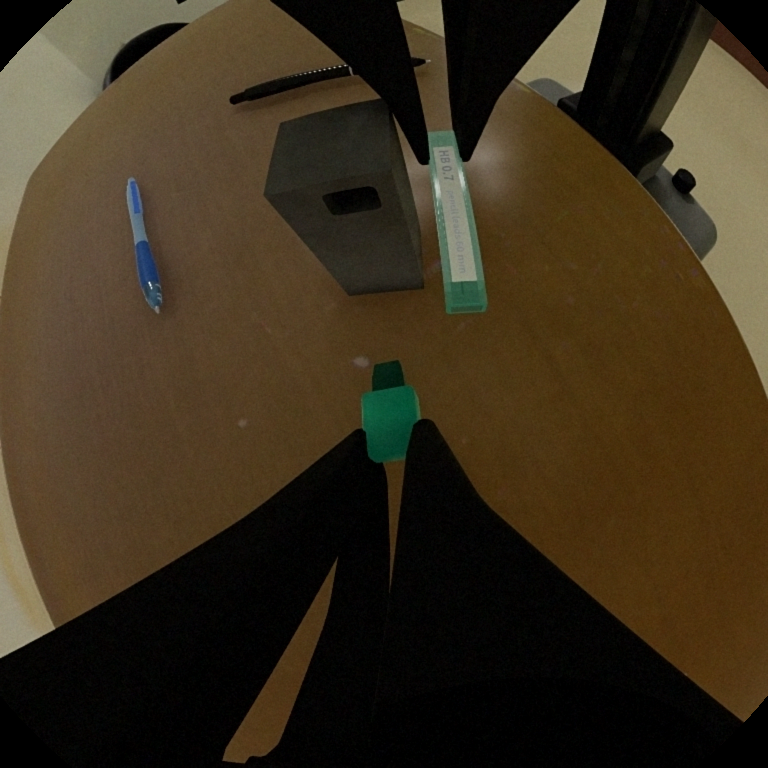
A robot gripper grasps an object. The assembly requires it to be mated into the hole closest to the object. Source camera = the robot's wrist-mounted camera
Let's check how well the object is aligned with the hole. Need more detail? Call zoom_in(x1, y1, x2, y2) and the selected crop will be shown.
zoom_in(90, 90, 540, 540)
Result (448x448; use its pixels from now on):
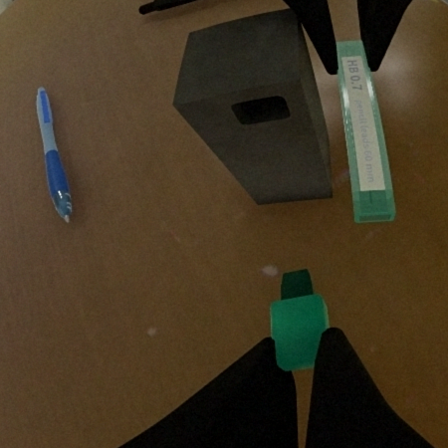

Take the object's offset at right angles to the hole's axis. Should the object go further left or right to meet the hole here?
left

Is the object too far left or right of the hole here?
right

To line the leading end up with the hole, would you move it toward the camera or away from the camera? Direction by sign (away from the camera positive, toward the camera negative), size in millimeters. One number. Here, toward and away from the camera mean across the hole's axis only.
-1.8

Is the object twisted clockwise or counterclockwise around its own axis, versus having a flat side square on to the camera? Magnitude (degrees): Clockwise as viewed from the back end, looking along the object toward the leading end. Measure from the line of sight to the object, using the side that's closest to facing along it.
13 deg counterclockwise

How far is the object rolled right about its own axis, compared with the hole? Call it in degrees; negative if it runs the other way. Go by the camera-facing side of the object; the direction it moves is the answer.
-3

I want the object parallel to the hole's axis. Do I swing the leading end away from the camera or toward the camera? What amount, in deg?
19 deg toward

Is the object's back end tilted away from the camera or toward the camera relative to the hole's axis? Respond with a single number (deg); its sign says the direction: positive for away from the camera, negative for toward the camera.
-19

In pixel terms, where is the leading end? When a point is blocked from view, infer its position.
(296, 273)

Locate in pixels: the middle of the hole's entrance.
(261, 111)

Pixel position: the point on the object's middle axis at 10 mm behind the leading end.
(299, 318)

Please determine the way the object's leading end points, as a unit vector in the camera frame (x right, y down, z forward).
[-0.07, -0.89, 0.44]

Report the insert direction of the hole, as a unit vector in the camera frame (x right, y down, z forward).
[-0.01, -0.99, 0.13]

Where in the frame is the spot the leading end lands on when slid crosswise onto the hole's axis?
(258, 272)

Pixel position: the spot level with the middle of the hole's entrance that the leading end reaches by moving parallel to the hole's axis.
(293, 115)

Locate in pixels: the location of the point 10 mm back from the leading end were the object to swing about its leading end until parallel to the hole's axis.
(297, 322)

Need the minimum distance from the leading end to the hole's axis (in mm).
8.0
